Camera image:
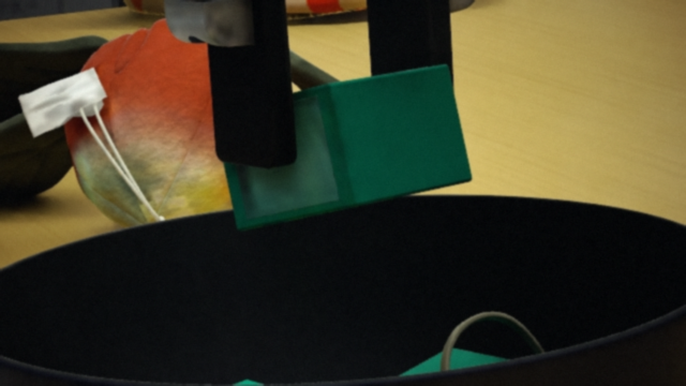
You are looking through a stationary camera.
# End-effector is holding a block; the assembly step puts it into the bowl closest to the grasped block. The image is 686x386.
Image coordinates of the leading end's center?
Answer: (355, 206)
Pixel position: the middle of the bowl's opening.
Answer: (338, 277)
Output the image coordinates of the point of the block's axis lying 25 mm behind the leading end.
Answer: (332, 96)
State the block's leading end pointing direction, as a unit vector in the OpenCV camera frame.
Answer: [0.21, 0.98, 0.00]
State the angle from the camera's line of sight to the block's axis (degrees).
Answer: 90 degrees
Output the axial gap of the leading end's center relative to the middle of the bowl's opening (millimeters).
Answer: 13 mm
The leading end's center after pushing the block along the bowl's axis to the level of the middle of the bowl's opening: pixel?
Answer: (360, 265)
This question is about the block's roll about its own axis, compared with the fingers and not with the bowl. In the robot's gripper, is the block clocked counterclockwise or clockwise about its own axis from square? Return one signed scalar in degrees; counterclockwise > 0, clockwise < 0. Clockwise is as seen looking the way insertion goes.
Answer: 11
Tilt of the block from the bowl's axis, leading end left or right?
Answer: right
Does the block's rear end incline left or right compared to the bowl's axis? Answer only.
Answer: left
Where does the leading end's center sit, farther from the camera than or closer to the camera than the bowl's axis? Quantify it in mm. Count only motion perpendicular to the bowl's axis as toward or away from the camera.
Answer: farther, 10 mm
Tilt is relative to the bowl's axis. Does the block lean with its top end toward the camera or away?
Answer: away
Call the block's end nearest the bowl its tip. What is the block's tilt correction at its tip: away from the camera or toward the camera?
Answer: The tip needs 12° away from the camera.
